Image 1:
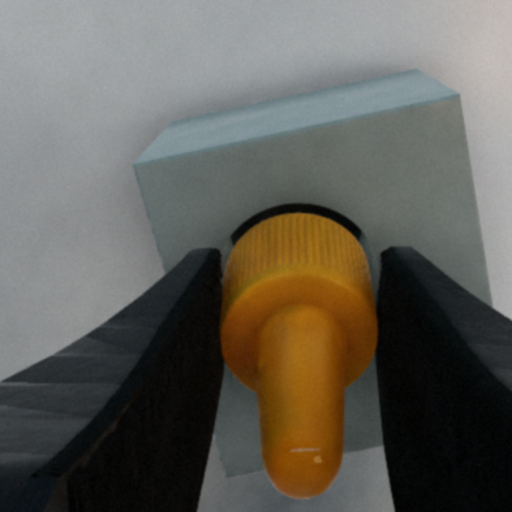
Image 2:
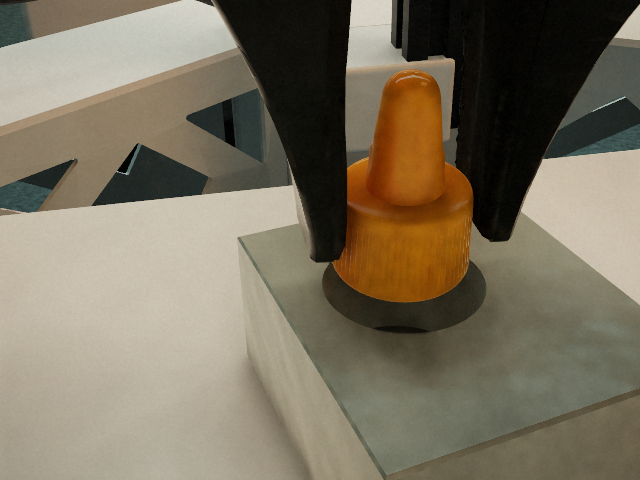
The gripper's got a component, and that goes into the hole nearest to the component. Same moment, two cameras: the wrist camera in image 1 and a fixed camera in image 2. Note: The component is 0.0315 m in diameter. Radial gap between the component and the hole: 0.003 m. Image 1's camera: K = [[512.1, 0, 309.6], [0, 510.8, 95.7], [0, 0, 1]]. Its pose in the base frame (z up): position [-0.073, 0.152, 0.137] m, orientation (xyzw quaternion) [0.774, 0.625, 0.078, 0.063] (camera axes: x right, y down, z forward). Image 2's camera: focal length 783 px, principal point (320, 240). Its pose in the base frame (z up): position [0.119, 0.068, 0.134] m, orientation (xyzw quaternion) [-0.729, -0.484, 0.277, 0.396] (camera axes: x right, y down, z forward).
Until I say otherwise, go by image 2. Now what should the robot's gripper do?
Tilt the component's tail end 5° to the far side, pivoting on its leading end. Shift the component 3.4 mm to the near side. Then guide it straight in.
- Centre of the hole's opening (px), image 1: (297, 279)
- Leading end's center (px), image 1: (297, 274)
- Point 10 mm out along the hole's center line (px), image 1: (298, 305)
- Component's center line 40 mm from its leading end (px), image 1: (302, 444)
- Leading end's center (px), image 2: (399, 258)
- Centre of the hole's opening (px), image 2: (403, 281)
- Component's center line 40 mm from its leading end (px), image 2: (410, 101)
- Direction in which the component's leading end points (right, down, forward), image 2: [0.00, 0.80, 0.60]
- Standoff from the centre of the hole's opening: 4.2 mm
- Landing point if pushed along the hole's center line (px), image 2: (398, 273)
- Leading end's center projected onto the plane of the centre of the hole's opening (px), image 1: (297, 265)
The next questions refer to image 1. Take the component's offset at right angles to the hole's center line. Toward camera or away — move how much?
3.6 mm away from the camera.
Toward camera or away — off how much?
3.6 mm toward the camera.
